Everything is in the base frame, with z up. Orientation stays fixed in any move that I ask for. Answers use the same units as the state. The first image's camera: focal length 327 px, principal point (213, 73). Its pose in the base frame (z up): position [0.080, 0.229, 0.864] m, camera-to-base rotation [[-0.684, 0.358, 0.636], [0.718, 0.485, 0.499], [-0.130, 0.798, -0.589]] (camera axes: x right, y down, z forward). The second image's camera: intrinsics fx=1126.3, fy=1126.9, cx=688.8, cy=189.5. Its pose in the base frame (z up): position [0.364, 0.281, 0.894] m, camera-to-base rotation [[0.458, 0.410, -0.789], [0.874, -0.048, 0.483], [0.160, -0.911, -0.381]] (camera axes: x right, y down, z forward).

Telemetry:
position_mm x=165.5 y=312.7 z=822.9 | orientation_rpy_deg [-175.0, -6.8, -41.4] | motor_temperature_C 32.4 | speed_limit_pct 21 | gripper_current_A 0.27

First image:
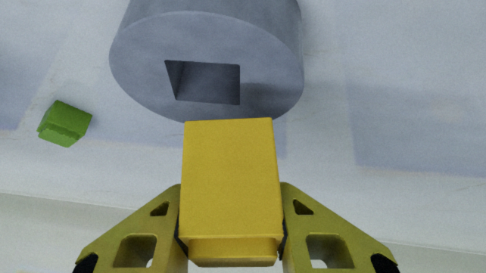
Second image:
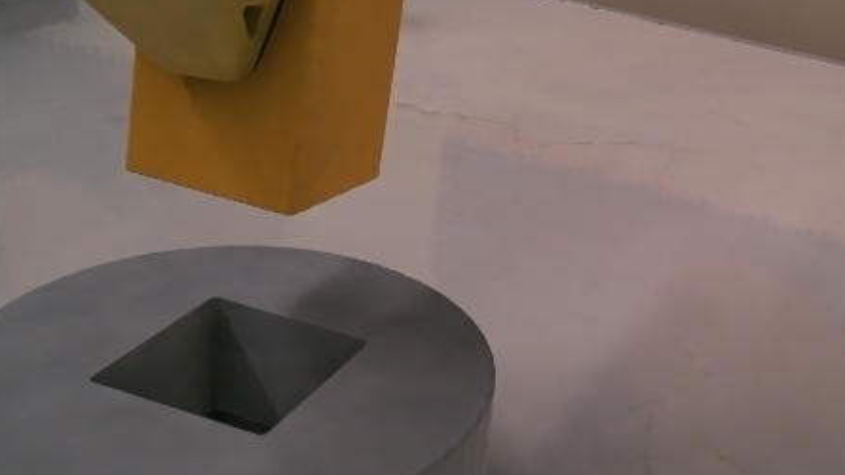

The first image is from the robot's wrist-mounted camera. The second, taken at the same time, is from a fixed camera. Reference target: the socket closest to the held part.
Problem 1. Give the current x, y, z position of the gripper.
x=165.5 y=312.7 z=822.9
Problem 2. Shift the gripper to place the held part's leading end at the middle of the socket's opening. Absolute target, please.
x=180.8 y=307.0 z=793.8
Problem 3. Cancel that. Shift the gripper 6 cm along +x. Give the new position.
x=225.5 y=312.7 z=822.9
